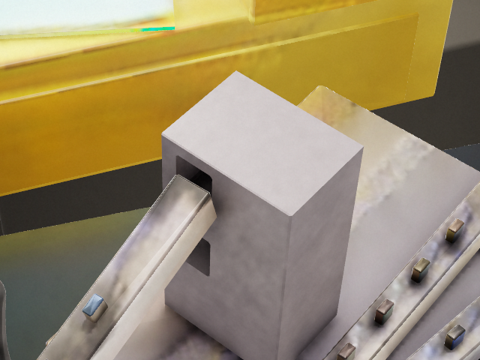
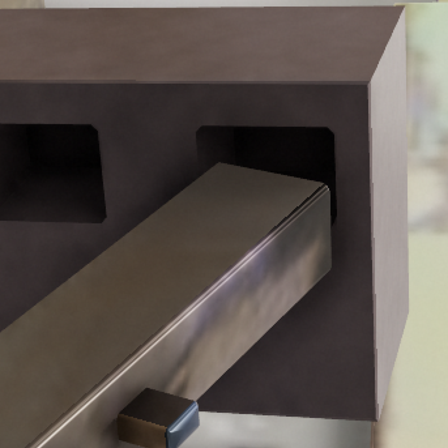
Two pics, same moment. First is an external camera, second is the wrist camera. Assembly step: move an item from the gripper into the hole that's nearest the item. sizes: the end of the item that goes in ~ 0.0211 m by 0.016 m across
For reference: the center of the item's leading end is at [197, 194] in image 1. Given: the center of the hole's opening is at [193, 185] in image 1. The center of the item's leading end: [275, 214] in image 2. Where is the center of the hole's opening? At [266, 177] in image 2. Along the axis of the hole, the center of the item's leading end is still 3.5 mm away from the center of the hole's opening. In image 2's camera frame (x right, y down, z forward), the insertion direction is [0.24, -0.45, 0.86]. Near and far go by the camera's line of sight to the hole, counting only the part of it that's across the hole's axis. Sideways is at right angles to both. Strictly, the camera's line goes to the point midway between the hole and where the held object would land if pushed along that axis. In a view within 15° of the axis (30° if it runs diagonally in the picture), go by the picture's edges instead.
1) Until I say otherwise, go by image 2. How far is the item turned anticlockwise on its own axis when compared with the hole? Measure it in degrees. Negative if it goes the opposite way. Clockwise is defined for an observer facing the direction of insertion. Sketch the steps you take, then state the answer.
Across its leading end, its midline runs from [218, 203] to [333, 227]
Matched to the hole, that would run from [219, 205] to [333, 224]
So it's rolled about 2° clockwise
Answer: -2

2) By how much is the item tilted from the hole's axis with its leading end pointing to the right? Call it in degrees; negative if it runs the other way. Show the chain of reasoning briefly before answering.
Leading end at [275, 214]
50 mm back along its center line: [105, 363]
If it were straight, that would be at [203, 356]
The difference has a component of 84.9 px to the left
At about 7.3 px/mm, that's 84.9 / 7.3 = 11.6 mm
Its rear end leans asin(11.6 / 50) = 13° that way, so its leading end points to the right
Answer: 13

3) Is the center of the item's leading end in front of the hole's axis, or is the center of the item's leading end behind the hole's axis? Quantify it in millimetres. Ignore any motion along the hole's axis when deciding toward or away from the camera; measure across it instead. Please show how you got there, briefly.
Image 2: leading end at [275, 214], hole at [266, 177]
Image 1: leading end at [197, 194], hole at [193, 185]
Let g be the gap along the axis, d the offset away from image 2's camera, and s the offset to the right in image 2
s ≈ 4.0 mm
In image 2 it looks 4.5 mm out along the axis: 0.41 g + 0.91 d - 0.02 s = 4.5
In image 1 it looks 1.0 mm out along the axis: 0.87 g - 0.5 s = 1.0
Solving: g = 3.4 mm, d = 3.5 mm
Answer: 3.5 mm behind

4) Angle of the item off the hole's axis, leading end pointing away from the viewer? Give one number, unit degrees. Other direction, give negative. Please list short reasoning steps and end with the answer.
Leading end at [275, 214]
50 mm back along its center line: [105, 363]
If it were straight, that would be at [203, 356]
The difference has a component of 60.4 px away from the viewer
At about 6.19 px/mm, that's 60.4 / 6.19 = 9.8 mm
Its rear end leans asin(9.8 / 50) = 11° that way, so its leading end points toward the viewer
Answer: -11

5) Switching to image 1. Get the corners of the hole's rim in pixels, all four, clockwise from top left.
[175, 154], [212, 177], [211, 216], [176, 193]

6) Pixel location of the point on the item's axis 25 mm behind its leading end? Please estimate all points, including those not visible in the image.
[158, 247]

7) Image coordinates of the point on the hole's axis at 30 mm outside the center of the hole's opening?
[140, 233]

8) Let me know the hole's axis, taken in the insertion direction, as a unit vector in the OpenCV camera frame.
[0.63, -0.57, 0.52]

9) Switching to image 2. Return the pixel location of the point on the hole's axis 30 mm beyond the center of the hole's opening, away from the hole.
[226, 252]

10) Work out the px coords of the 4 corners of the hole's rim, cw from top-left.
[195, 125], [333, 127], [337, 229], [202, 226]

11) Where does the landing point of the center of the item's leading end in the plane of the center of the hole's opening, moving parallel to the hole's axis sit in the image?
[279, 206]

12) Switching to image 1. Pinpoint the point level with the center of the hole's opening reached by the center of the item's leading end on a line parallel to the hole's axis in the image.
[203, 188]
